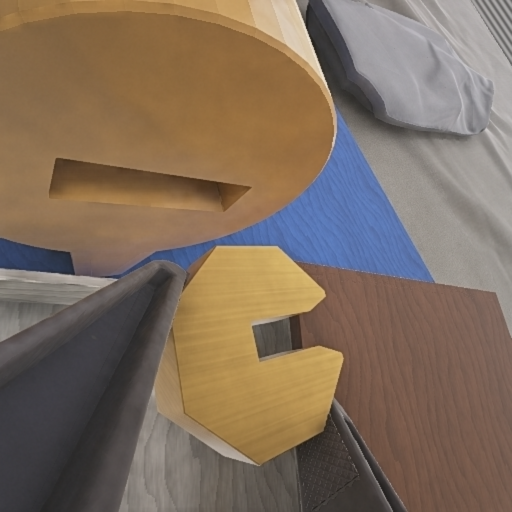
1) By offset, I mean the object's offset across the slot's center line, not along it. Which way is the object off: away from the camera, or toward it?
away
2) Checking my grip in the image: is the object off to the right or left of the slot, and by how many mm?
Right, 14.3 mm
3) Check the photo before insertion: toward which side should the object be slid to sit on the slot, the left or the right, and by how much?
The left, 14.3 mm
